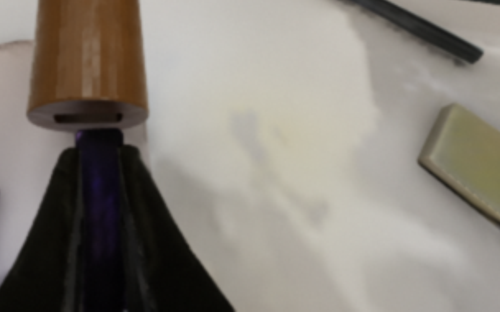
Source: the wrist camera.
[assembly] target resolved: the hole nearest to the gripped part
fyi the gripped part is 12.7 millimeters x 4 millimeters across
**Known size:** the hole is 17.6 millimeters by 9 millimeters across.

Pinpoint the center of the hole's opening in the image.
(88, 118)

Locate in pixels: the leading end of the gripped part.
(98, 128)

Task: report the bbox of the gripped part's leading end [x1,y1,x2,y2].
[74, 127, 123, 130]

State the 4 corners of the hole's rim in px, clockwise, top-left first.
(52, 114), (123, 113), (121, 122), (55, 123)

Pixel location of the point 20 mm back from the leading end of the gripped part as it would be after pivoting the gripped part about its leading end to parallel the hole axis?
(99, 218)

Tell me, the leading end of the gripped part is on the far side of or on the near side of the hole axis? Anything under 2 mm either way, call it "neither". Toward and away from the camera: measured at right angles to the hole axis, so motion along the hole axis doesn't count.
Far side

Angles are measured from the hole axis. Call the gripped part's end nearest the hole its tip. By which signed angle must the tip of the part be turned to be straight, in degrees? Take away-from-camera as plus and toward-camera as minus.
+16°

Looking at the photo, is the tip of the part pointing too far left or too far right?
It's pointing too far left.

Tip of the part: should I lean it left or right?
Right.
